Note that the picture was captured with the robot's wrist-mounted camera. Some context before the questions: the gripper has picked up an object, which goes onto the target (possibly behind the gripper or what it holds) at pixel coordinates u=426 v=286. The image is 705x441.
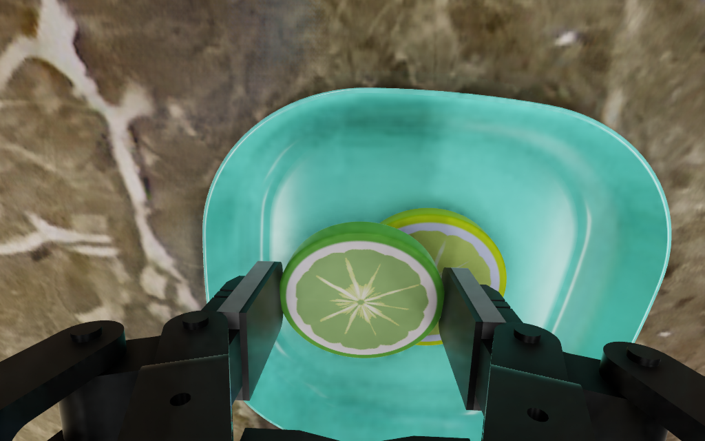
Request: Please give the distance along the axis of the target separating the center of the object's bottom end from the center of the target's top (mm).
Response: 5

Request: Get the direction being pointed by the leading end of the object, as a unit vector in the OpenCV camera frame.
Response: [0.06, -0.52, 0.85]

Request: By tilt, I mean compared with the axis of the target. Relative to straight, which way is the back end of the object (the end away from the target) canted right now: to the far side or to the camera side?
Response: Far side

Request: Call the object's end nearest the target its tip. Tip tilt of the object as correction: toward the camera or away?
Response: As correction, the tip should be tilted 6° away from the camera.

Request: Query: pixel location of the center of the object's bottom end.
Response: (361, 284)

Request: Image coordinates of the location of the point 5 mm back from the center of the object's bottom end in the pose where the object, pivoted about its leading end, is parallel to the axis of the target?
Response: (360, 294)

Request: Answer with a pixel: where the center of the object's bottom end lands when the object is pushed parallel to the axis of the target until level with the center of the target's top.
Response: (362, 276)

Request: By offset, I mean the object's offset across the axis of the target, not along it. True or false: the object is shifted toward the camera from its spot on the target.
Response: True

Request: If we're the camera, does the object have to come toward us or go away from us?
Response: away from us

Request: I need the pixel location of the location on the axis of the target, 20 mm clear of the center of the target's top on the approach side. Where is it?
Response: (432, 326)

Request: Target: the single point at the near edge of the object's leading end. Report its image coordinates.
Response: (356, 219)

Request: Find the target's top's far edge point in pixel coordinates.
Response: (426, 347)

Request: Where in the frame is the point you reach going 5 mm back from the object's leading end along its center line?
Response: (361, 295)

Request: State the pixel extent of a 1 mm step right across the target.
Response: 3.1
